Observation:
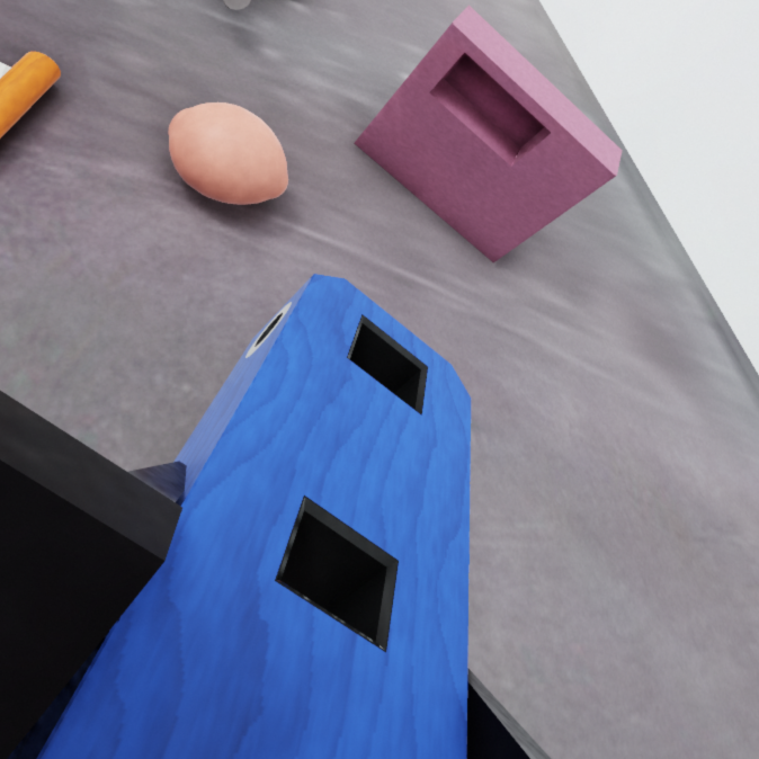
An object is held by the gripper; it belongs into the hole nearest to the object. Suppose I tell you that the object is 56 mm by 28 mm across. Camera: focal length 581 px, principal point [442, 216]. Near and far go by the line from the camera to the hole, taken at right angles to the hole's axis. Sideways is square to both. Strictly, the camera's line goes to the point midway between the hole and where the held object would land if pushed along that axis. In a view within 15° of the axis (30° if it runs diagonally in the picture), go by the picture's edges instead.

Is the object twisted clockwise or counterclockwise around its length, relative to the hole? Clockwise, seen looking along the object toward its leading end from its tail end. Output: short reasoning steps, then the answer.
Across its leading end, its midline runs from [309, 306] to [423, 395]
Matched to the hole, that would run from [308, 308] to [424, 394]
So it's rolled about 2° clockwise
=> Clockwise
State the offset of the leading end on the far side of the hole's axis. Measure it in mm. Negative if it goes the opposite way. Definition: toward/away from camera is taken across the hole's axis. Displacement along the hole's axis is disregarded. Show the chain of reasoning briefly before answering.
Leading end at [368, 352], hole at [489, 112]
Gap along the axis ≈ 165.4 mm
Pushed straight in, it lands at [510, 102]
Its miss has a component of 19.2 px closer to the camera
Scale that way ≈ 1.75 px/mm
Offset = 19.2 / 1.75 = 11.0 mm
=> -11.0
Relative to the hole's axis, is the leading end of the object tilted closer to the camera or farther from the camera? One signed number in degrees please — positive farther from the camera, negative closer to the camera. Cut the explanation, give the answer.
22
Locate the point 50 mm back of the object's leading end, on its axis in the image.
[326, 491]
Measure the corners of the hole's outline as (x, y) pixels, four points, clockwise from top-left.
[464, 52], [551, 132], [511, 166], [429, 92]
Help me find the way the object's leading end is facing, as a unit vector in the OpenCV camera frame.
[0.05, -0.36, 0.93]
